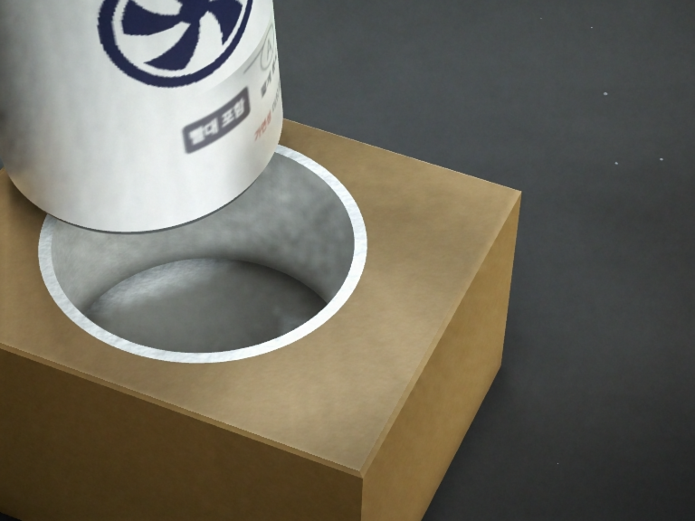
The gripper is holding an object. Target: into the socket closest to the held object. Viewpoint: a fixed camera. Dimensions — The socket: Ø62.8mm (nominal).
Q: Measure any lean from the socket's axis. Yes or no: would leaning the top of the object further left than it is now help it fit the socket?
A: no

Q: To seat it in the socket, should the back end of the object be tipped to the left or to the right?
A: right

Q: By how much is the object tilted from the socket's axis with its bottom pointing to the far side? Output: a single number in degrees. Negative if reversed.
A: 6

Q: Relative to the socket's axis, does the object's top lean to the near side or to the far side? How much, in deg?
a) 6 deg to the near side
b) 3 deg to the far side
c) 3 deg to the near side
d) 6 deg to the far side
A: a

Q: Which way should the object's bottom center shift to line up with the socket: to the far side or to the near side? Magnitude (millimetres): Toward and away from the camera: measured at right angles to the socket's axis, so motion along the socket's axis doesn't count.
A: 25 mm to the near side

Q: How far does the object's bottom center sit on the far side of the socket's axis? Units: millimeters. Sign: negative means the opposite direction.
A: 25
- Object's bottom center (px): (142, 131)
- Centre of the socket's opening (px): (203, 240)
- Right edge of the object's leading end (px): (278, 117)
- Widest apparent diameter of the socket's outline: 303 px
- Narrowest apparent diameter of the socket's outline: 212 px
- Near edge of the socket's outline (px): (211, 352)
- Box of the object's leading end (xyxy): [5, 33, 278, 237]
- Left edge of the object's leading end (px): (5, 144)
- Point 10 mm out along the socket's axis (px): (201, 205)
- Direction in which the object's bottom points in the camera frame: [0.04, 0.62, 0.78]
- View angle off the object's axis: 43 deg
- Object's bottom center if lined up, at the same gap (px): (202, 209)
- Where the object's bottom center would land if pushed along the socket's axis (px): (144, 162)
